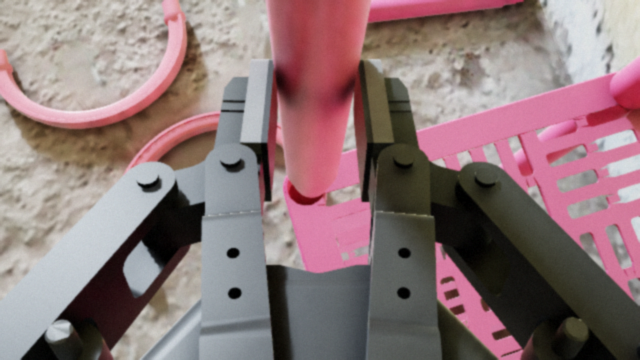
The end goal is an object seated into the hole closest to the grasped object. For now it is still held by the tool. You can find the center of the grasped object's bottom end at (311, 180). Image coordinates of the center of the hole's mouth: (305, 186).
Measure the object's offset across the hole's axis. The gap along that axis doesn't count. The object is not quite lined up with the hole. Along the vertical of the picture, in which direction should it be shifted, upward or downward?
Upward
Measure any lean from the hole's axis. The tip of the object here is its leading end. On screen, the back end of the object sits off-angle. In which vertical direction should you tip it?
Down
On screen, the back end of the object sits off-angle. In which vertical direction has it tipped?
Up
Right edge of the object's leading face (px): (329, 180)
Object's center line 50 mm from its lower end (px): (312, 151)
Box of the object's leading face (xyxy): [294, 163, 329, 197]
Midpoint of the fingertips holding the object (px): (315, 99)
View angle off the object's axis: 15 degrees
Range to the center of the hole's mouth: 33.3 cm
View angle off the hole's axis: 12 degrees
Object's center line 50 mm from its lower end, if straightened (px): (311, 155)
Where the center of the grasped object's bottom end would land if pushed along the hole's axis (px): (311, 192)
